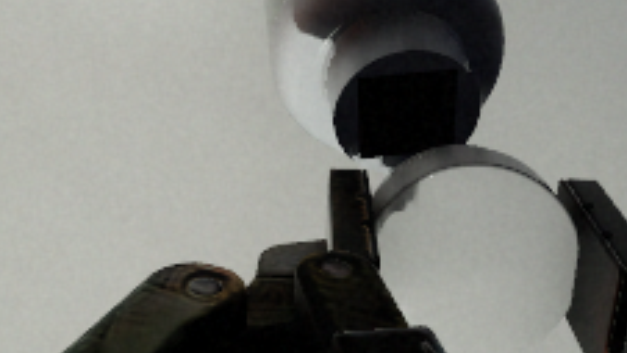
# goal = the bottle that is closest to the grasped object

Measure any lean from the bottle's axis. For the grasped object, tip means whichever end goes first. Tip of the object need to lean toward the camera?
Yes

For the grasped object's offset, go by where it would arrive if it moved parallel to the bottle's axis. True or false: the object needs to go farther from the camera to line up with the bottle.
False

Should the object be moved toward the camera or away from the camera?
toward the camera

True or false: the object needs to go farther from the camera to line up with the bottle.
False

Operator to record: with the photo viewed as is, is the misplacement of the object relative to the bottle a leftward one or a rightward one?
Rightward

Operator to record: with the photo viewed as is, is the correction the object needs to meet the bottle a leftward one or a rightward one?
Leftward

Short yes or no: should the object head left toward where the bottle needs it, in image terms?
Yes
